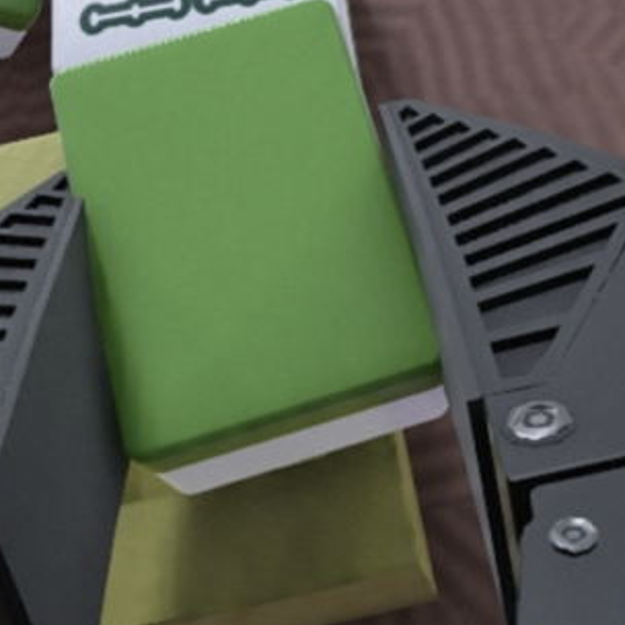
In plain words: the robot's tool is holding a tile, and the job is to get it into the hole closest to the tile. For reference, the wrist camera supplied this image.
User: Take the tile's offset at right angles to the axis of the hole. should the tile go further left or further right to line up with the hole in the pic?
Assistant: further left
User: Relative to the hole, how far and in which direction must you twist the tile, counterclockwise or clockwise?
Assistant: Twist it 5° clockwise.
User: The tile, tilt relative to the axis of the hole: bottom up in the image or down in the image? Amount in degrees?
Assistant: Up, 5 degrees
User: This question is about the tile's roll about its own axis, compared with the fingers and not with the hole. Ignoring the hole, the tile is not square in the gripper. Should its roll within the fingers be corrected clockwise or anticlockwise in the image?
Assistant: Clockwise
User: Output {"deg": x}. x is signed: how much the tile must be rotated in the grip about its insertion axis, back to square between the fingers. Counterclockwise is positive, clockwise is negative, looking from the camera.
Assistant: {"deg": -5}
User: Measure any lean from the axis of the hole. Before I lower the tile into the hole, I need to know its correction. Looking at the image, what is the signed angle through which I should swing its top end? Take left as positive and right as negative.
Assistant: 3°
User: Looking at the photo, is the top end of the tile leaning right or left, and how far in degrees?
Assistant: Right, 3°
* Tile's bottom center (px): (270,279)
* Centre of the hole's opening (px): (181,316)
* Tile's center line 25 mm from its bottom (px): (235,207)
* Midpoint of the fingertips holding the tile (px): (262,229)
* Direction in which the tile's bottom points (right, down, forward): [0.04, 0.39, 0.92]
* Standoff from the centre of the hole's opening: 12.9 mm
